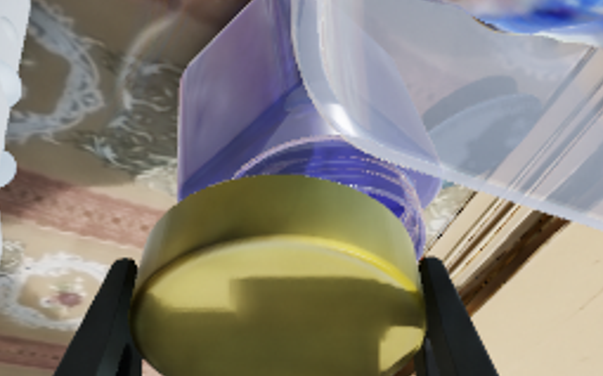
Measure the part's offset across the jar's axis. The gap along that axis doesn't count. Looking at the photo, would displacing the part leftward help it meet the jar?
No

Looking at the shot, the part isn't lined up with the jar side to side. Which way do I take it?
Right

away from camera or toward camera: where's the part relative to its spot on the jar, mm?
toward camera, 19.7 mm

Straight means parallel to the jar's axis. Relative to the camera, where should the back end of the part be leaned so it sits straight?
Away from the camera

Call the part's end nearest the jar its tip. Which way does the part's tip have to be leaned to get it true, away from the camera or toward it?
Toward

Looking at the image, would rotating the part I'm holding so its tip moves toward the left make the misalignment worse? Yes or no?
No
